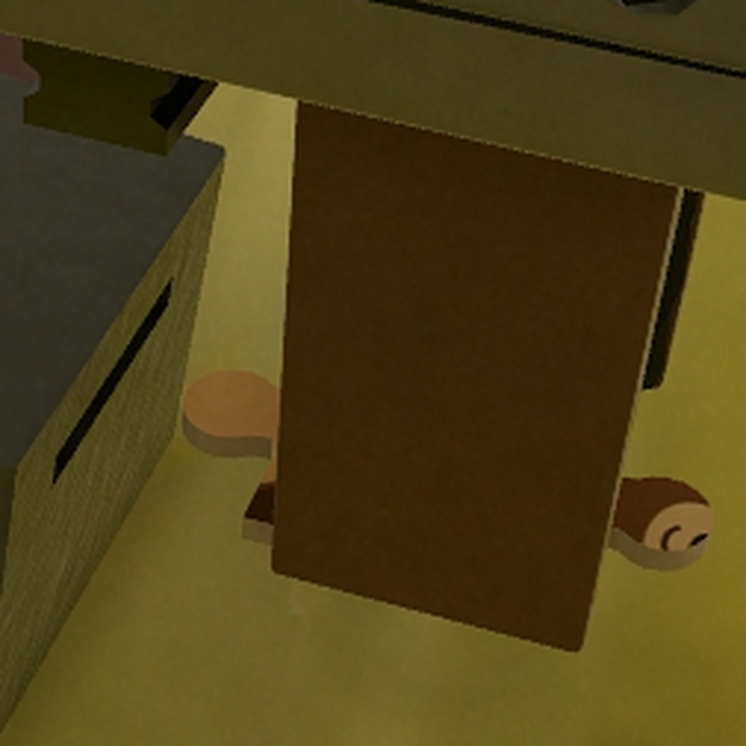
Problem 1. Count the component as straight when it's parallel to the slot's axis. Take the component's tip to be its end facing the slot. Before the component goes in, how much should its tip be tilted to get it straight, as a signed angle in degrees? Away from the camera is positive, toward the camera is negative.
-4°
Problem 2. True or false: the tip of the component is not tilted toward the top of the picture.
True
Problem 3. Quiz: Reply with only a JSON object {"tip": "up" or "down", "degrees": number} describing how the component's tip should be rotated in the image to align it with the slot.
{"tip": "up", "degrees": 4}
